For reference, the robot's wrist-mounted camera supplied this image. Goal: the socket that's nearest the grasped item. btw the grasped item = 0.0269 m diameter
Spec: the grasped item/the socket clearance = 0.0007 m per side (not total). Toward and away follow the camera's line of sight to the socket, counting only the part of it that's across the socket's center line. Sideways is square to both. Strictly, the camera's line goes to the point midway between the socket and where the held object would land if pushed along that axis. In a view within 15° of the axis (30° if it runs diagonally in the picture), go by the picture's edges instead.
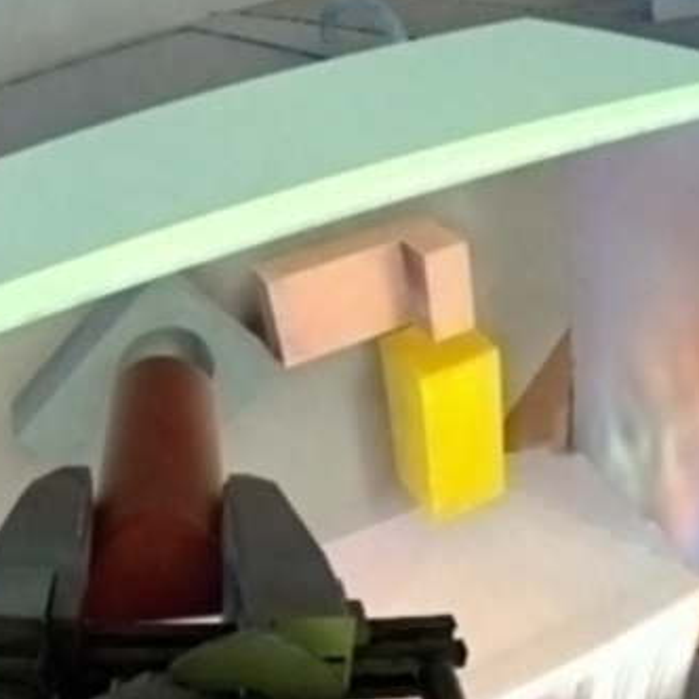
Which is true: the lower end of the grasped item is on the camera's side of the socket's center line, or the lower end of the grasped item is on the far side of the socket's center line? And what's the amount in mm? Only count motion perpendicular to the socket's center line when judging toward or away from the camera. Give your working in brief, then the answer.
Leading end at (162, 402), socket at (165, 373)
Gap along the axis ≈ 24.4 mm
Pushed straight in, it lands at (144, 360)
Its miss has a component of 20.5 px towards the camera
Scale that way ≈ 3.18 px/mm
Offset = 20.5 / 3.18 = 6.4 mm
Answer: 6.4 mm to the camera's side

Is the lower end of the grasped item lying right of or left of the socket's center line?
Left

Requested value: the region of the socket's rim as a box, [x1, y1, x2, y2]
[114, 326, 214, 417]

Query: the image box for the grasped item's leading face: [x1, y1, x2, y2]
[108, 354, 216, 447]

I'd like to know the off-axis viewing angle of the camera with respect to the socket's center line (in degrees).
30

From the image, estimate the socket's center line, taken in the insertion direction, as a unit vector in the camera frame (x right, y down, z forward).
[-0.22, -0.49, 0.85]

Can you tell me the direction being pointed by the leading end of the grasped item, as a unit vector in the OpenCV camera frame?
[0.00, -0.50, 0.87]

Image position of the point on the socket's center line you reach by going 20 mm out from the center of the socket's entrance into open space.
(181, 407)

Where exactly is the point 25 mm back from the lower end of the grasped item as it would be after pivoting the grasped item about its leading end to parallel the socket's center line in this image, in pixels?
(186, 456)
